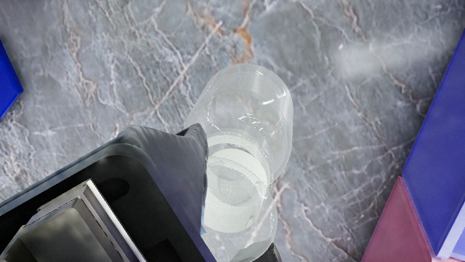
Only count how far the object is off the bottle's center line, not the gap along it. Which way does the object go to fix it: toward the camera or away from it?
Away from the camera, 5.4 mm.

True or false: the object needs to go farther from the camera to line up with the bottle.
True

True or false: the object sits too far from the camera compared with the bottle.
False

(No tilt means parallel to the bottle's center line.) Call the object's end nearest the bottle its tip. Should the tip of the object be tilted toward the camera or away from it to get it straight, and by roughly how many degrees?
Away from the camera, 6°

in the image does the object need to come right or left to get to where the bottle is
left

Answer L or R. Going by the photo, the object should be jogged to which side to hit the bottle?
L

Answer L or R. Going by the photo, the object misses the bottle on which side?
R

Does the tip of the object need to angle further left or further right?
Further left

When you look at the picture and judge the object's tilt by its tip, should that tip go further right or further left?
The tip should go further left.

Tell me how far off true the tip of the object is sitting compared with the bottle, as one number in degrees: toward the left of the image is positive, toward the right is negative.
-8°
